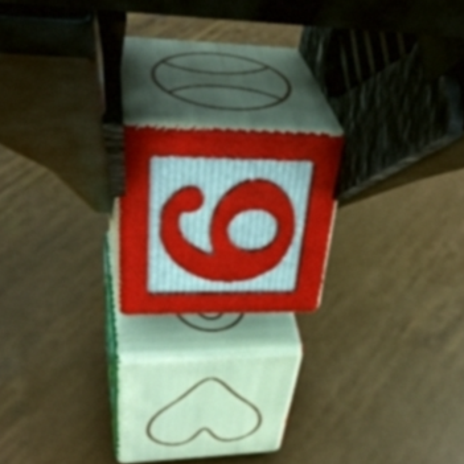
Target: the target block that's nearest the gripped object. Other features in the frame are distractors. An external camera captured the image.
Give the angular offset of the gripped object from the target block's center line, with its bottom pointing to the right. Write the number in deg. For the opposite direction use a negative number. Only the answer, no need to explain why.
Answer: 1
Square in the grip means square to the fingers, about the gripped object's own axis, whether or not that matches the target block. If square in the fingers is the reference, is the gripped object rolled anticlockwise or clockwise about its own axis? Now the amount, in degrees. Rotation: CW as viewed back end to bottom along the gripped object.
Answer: 0°
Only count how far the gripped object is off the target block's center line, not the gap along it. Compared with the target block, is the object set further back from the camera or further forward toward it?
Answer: Further forward
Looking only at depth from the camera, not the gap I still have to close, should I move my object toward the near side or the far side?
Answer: Toward the far side.
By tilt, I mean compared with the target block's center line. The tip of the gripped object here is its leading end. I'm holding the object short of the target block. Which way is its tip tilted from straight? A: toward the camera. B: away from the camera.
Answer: A
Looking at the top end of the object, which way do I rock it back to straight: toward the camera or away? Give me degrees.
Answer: Toward the camera, 10°
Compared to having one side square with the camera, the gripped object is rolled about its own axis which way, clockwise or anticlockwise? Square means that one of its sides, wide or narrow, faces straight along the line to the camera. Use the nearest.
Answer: anticlockwise
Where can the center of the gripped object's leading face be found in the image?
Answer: (209,261)
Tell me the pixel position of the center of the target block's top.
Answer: (201,285)
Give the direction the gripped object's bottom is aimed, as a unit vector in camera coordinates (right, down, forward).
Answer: [-0.16, 0.77, 0.62]
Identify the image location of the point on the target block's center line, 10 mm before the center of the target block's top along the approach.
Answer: (206,242)
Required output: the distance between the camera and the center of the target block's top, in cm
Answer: 15.0 cm
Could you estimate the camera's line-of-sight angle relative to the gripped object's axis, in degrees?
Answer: 57
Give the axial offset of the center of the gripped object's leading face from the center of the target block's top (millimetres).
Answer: 7.4
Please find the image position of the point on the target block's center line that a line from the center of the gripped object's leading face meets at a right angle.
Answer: (205,253)
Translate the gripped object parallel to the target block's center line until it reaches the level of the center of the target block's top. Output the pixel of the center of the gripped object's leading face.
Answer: (205,293)
